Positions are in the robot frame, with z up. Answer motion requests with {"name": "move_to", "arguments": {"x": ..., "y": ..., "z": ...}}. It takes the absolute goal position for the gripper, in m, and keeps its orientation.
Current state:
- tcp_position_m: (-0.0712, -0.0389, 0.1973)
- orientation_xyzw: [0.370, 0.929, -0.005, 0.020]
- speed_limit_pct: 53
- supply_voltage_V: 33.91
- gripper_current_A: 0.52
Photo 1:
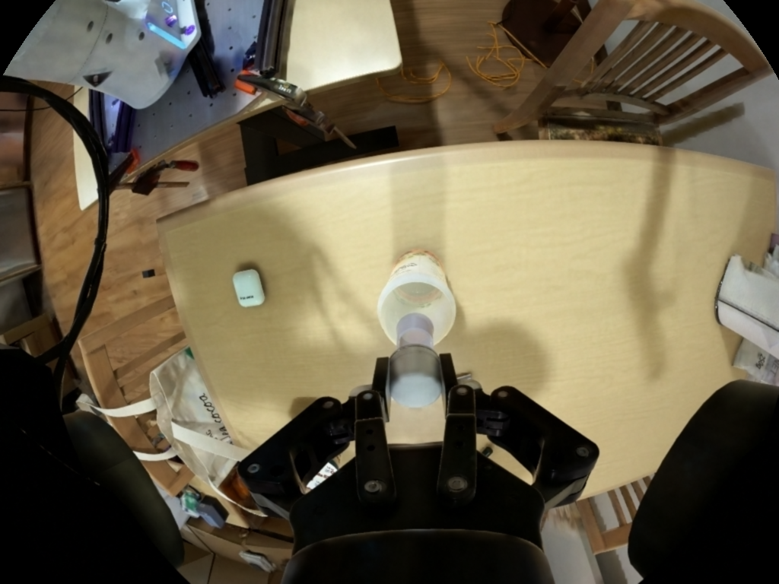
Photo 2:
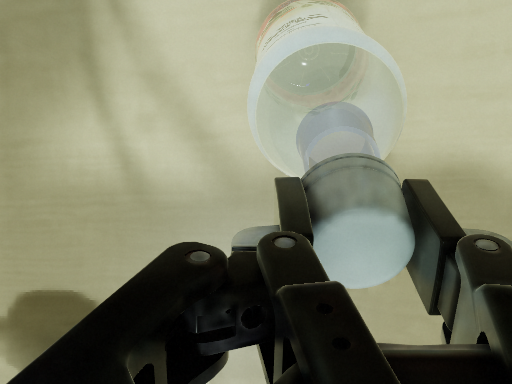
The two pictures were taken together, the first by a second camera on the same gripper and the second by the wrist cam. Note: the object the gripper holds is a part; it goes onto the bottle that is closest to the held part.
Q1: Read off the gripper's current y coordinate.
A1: -0.0389 m

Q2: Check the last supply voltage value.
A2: 33.91 V
